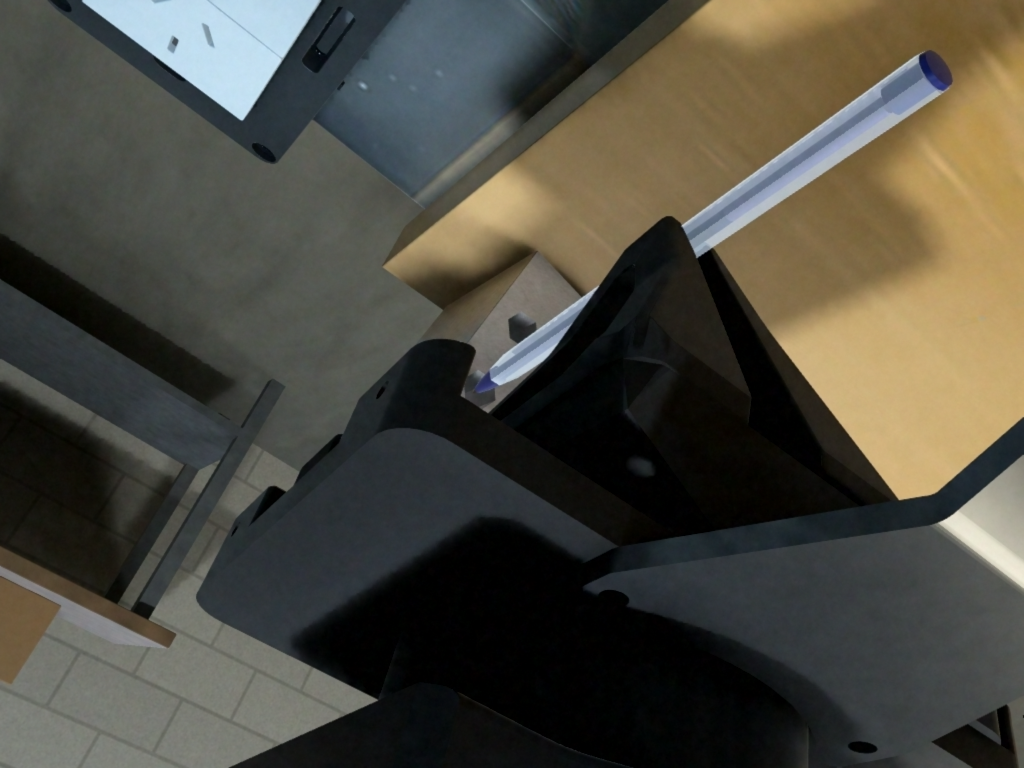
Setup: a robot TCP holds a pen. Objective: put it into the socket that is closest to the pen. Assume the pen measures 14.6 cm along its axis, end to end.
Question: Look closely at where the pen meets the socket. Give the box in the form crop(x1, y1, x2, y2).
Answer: crop(460, 320, 580, 440)
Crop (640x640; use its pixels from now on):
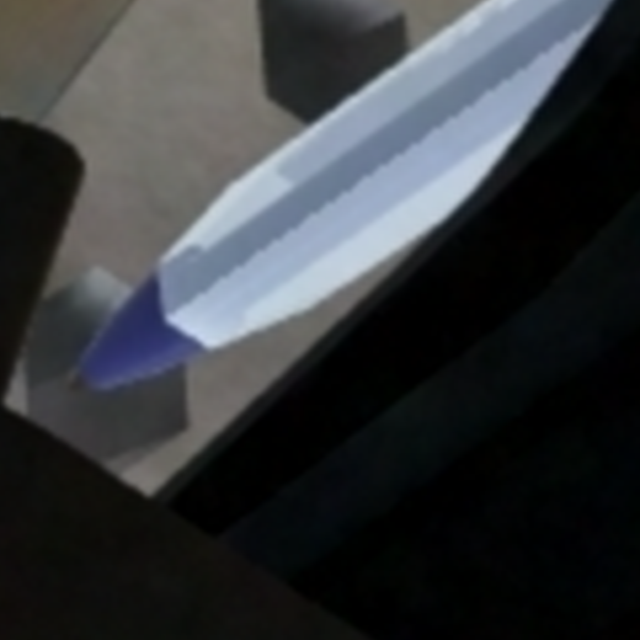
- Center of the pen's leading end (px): (74, 384)
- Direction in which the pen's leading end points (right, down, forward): [-0.53, 0.35, 0.77]
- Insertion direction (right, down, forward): [-0.54, 0.23, 0.81]

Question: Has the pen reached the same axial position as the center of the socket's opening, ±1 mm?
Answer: Yes
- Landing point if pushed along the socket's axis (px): (73, 385)

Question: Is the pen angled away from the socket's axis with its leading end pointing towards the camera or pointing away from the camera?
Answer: Towards

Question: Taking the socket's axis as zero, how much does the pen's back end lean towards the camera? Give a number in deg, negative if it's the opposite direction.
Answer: -3

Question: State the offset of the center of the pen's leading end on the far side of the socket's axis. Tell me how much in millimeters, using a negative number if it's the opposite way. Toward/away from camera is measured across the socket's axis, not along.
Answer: -2

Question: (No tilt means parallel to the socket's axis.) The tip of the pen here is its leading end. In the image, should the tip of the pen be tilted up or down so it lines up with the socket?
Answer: up
